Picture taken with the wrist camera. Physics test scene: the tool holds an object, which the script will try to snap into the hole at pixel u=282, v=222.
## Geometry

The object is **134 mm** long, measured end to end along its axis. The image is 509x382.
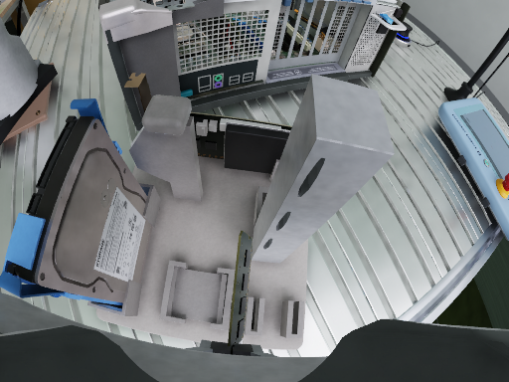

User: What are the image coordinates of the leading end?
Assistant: (247,234)

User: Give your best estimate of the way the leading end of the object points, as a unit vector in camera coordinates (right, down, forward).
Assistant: [0.10, -0.95, 0.30]

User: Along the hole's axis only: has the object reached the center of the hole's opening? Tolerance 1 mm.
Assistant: no

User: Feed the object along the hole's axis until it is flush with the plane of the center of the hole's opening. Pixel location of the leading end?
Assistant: (249,215)

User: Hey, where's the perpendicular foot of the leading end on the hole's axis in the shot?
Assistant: (281,240)

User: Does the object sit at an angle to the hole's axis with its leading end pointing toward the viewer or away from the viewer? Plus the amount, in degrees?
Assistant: toward, 9°

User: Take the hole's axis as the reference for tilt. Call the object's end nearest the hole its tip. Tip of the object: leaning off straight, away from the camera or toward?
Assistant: Toward

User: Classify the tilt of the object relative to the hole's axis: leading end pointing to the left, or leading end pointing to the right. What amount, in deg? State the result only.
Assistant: right, 1°

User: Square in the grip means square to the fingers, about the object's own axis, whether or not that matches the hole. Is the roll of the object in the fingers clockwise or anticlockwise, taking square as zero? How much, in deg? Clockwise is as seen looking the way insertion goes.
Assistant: anticlockwise, 16°

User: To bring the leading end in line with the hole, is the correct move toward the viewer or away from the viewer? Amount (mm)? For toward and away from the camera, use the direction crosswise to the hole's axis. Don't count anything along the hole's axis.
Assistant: away, 6.6 mm

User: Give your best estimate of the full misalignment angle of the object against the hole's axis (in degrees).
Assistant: 9°
